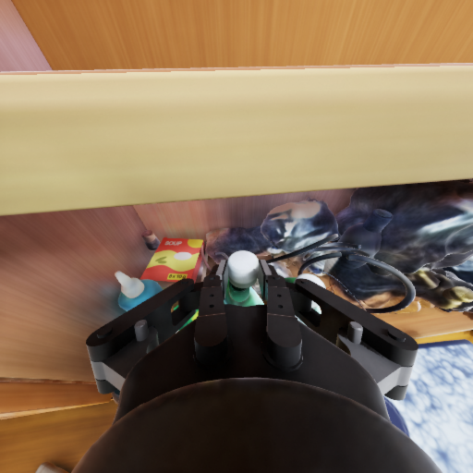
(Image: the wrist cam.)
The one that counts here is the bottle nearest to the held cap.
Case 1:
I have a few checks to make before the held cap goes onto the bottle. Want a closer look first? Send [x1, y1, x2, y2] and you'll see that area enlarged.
[200, 230, 300, 330]
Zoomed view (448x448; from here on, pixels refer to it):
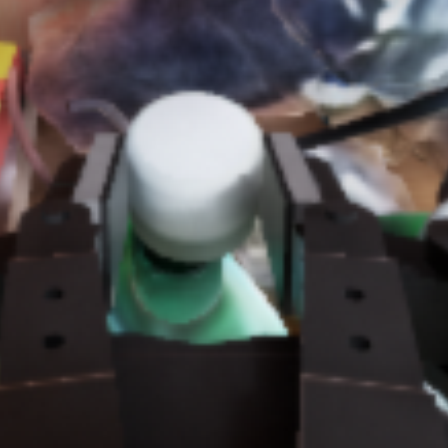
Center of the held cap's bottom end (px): x=193, y=205
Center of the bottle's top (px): x=177, y=237
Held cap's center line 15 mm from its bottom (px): x=193, y=162
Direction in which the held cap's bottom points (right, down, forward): [0.02, 0.79, 0.61]
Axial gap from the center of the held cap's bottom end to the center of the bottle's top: 2.2 mm
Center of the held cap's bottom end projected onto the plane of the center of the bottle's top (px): x=193, y=210
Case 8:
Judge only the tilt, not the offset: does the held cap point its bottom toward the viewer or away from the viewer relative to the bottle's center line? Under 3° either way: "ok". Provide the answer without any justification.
Toward
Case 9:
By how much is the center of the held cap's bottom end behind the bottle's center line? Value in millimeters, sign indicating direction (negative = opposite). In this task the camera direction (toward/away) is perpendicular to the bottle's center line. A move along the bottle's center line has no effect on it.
7.1
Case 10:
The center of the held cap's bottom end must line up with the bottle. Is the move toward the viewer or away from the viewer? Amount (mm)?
7.1 mm toward
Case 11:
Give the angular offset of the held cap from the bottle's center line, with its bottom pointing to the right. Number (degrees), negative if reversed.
0
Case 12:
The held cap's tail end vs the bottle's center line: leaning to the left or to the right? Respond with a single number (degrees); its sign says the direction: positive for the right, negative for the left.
0
